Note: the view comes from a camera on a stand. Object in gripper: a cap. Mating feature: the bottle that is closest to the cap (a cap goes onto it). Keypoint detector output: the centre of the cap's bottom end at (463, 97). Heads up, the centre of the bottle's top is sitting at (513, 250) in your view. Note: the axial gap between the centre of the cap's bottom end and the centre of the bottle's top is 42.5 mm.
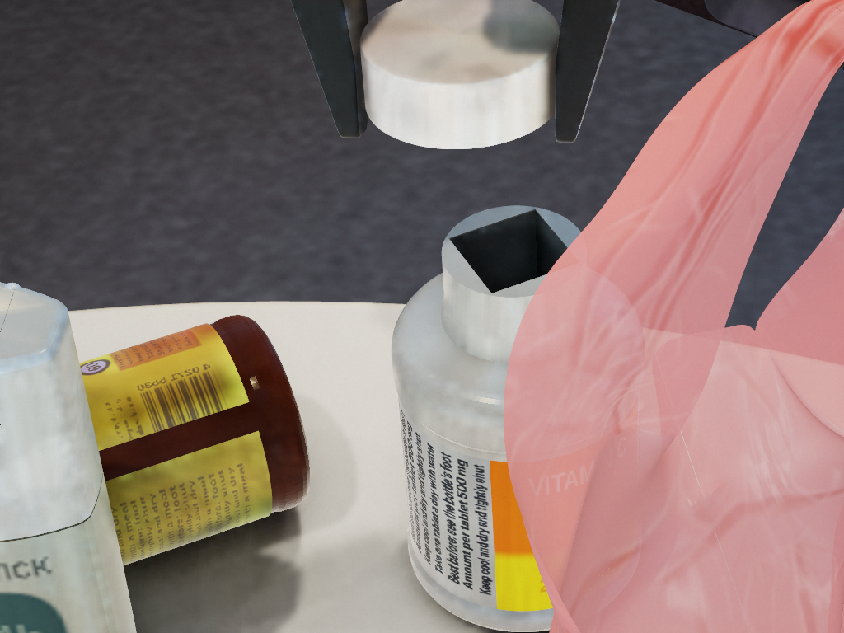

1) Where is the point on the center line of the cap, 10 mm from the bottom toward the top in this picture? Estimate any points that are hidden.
(460, 53)
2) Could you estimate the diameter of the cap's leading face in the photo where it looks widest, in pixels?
197
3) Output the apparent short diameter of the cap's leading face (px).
99
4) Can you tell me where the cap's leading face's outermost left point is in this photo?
(365, 102)
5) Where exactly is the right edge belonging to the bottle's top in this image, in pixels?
(587, 246)
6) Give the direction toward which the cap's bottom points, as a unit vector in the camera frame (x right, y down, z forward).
[0.06, 0.81, 0.59]
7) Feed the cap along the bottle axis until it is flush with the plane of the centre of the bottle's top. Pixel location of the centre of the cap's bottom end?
(472, 260)
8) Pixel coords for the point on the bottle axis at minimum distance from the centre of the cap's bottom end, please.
(507, 87)
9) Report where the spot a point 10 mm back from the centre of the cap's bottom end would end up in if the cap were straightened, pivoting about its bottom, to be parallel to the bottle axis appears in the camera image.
(461, 56)
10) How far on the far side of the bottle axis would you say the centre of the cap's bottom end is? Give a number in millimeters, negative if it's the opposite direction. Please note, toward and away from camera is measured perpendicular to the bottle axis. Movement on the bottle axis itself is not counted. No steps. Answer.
-2.9
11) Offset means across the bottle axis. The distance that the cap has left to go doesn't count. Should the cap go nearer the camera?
No
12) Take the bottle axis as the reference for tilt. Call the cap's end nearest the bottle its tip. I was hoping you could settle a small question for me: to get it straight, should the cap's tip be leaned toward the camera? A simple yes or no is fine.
No
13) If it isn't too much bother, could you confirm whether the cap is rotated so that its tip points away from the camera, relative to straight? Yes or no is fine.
No
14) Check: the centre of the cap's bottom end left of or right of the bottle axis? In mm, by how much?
9.1 mm left
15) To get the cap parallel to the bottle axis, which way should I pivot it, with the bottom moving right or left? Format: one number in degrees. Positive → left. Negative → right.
0.3
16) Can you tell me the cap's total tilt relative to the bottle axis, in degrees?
5.0
